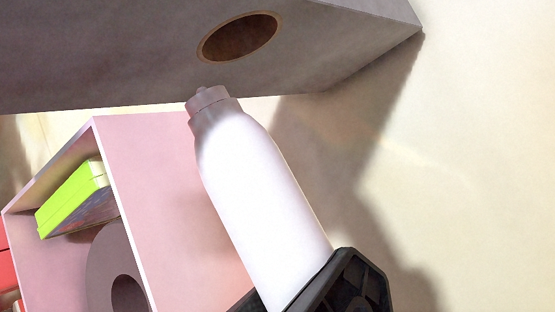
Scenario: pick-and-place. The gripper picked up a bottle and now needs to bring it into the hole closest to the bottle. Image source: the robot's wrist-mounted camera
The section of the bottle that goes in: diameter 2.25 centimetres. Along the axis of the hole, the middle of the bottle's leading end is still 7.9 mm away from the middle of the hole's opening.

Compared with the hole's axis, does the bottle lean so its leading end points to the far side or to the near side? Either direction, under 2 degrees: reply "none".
Near side

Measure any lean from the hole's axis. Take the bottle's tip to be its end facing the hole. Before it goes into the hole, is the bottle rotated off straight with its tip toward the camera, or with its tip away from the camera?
It's rotated with its tip toward the camera.

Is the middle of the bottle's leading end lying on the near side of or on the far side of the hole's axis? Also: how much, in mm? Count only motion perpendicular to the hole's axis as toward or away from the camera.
Far side, 2.2 mm

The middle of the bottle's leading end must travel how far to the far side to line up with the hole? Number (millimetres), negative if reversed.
-2.2

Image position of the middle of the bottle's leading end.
(199, 87)

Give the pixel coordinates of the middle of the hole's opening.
(240, 39)

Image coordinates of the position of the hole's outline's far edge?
(244, 55)

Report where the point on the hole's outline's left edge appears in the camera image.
(202, 55)

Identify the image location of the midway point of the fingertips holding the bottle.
(324, 271)

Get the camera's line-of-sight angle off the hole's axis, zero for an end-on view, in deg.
64 degrees

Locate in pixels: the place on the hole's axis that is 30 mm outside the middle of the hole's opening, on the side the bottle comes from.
(281, 133)

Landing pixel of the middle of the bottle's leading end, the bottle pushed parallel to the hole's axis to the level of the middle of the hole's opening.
(190, 63)
